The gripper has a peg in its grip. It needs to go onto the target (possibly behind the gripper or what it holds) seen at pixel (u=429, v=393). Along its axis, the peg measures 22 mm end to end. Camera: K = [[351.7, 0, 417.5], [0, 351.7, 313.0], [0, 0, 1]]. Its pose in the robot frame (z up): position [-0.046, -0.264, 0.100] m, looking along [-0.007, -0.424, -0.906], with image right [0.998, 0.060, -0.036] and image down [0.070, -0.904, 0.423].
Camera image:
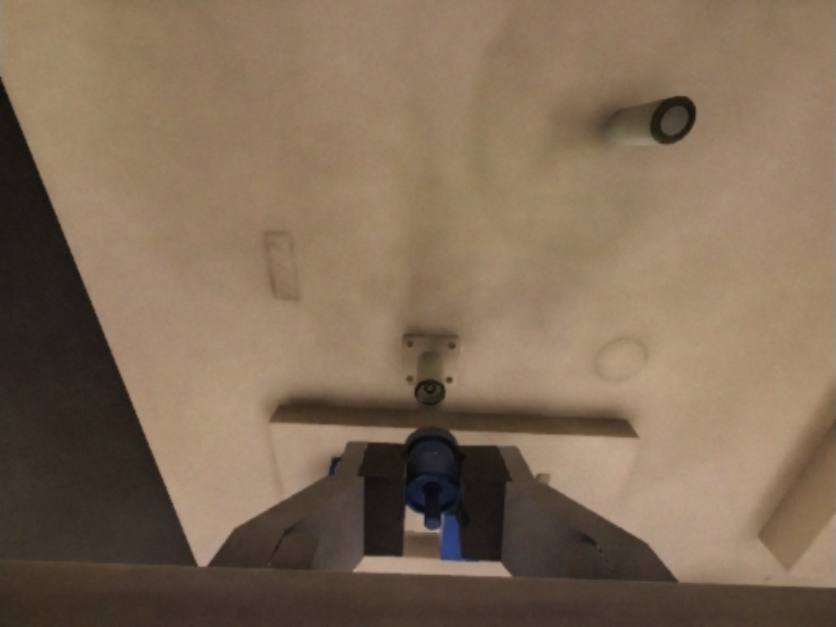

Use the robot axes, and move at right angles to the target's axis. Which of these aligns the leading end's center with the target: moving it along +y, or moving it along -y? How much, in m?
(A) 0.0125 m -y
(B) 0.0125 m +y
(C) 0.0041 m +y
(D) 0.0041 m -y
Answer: B

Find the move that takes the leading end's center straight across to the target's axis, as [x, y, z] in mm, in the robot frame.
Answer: [-1.3, 12.5, 0.0]

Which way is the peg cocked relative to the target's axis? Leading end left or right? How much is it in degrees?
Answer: Left, 1°

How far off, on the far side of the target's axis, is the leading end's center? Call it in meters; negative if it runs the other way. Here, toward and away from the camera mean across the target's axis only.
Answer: 0.0126

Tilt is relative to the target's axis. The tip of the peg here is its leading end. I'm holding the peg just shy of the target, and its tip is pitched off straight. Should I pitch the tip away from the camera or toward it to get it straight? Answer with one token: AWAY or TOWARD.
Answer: TOWARD

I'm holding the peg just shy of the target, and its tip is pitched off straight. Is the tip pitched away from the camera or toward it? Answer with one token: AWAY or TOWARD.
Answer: AWAY

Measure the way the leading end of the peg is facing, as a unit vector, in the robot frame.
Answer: [-0.01, -0.07, -1.00]

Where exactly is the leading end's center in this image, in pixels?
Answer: (431,447)

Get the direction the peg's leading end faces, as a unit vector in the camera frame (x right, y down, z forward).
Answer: [0.02, -0.36, 0.93]

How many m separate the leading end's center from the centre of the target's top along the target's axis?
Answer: 0.0065 m

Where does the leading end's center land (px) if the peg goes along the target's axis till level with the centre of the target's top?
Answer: (431,429)

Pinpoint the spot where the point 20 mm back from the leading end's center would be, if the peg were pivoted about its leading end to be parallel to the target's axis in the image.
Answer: (430,520)
